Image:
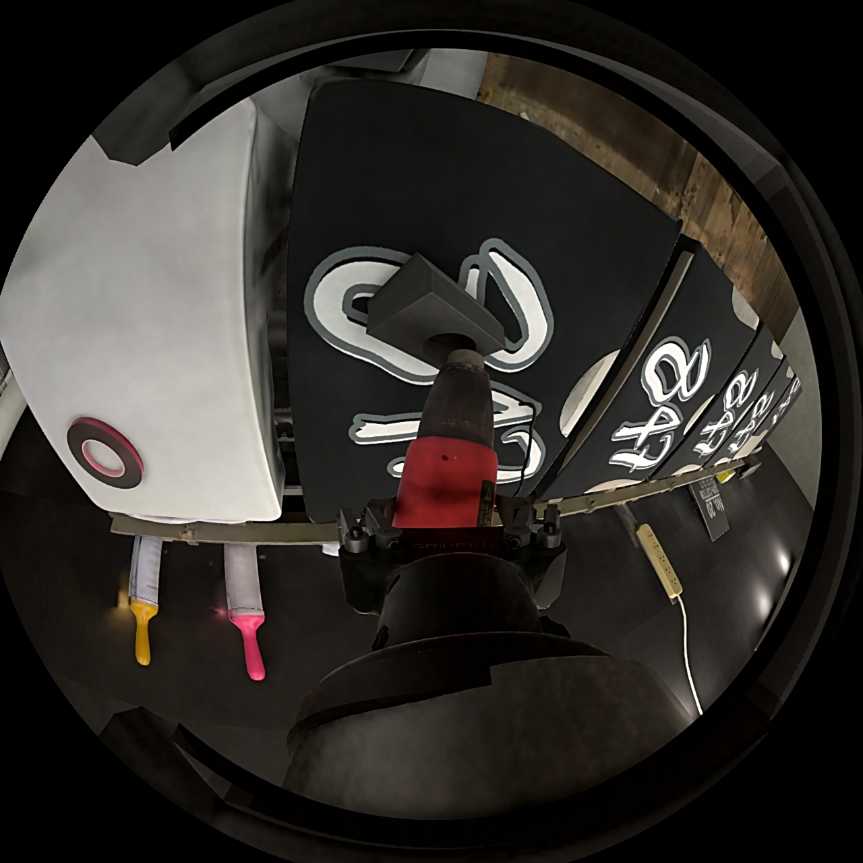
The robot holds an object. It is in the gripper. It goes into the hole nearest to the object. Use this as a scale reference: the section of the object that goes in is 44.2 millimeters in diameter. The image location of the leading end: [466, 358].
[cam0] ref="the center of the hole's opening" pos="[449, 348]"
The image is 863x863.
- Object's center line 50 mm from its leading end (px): [459, 411]
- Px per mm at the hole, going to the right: 1.2
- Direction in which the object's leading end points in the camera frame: [0.16, -0.95, 0.27]
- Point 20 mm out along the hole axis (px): [449, 369]
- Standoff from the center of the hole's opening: 4.5 mm
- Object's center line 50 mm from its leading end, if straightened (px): [469, 412]
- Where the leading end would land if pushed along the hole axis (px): [466, 354]
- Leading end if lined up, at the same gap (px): [449, 352]
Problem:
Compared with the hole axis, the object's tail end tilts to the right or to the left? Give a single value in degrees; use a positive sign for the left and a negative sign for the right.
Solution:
10
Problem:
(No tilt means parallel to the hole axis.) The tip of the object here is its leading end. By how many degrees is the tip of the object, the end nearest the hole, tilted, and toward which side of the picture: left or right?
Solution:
10° to the right
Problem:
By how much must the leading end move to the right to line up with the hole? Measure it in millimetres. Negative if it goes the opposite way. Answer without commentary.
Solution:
-14.4
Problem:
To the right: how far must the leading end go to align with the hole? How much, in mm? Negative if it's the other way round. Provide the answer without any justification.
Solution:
-14.4
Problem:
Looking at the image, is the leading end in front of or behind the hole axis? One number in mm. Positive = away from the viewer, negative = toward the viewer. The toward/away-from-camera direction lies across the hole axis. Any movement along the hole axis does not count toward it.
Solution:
11.0
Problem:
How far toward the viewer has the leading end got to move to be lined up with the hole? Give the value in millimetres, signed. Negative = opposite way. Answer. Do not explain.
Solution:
11.0
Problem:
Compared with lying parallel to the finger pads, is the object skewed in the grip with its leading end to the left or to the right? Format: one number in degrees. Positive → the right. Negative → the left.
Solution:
10
